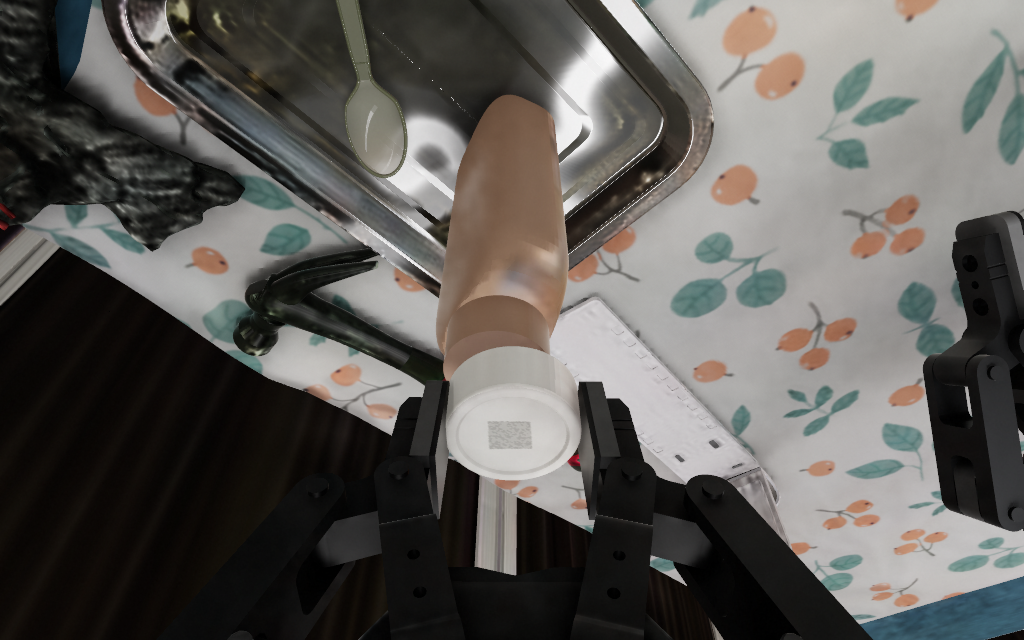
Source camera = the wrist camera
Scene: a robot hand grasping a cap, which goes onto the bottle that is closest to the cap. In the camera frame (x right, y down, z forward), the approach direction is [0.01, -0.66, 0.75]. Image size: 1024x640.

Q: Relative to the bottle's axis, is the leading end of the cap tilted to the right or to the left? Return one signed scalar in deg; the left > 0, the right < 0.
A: 0
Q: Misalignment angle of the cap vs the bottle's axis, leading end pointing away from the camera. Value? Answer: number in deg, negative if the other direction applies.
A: 5
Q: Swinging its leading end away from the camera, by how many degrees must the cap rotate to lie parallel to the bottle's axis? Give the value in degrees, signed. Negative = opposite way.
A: -5
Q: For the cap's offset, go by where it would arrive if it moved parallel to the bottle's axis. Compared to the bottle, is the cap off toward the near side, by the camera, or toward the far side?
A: Toward the near side, 4 mm.
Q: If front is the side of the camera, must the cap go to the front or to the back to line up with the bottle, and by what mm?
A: To the back, 4 mm.
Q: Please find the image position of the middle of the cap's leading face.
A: [512, 395]
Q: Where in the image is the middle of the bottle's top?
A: [497, 371]
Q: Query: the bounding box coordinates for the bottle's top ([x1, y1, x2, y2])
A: [443, 331, 551, 406]
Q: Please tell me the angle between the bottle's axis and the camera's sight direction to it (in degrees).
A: 46°
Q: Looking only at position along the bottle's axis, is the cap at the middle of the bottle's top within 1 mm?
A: no
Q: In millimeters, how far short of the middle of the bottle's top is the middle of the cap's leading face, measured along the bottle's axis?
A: 14 mm
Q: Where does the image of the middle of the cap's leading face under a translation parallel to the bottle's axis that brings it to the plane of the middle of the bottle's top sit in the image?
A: [512, 363]
